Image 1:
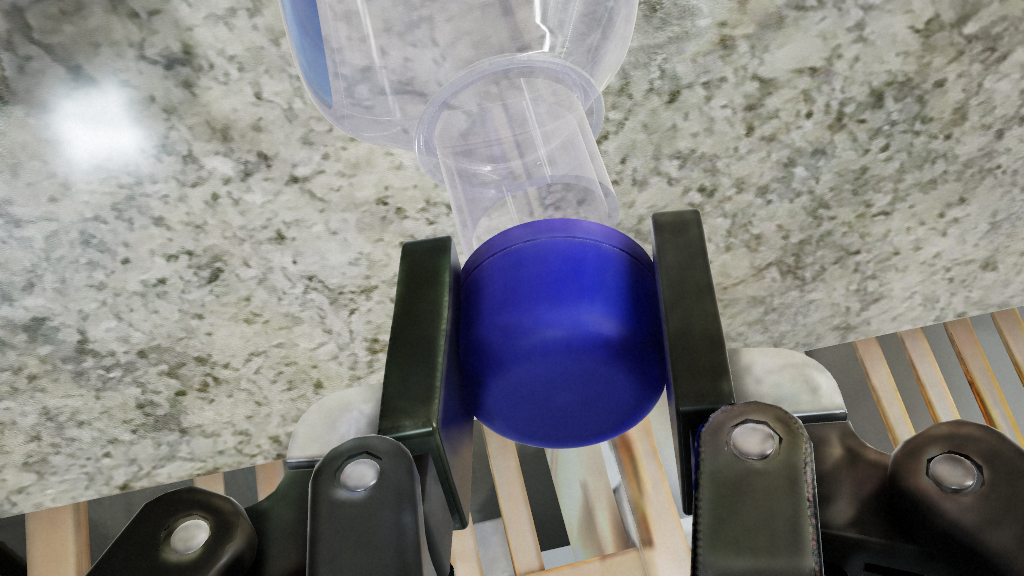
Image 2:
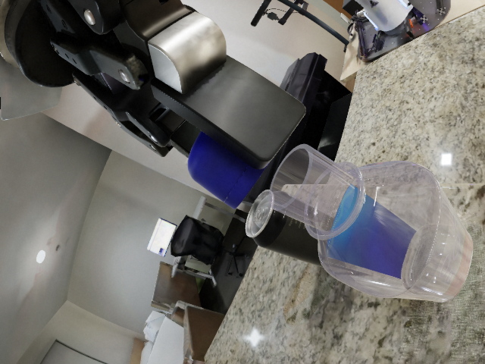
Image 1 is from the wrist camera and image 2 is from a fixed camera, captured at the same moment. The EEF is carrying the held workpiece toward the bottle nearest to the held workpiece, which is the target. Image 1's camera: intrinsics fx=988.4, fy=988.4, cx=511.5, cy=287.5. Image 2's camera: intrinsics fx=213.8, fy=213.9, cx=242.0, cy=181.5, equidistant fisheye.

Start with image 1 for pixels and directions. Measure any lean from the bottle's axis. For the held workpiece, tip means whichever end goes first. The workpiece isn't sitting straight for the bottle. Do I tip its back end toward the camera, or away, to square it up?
Away

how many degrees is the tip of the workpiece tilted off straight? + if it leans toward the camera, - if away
-12.7°

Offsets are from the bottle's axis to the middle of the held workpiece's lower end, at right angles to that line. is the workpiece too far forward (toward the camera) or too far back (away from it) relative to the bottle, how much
too far back, 2.6 mm

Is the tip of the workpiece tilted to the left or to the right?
The tip is tilted to the right.
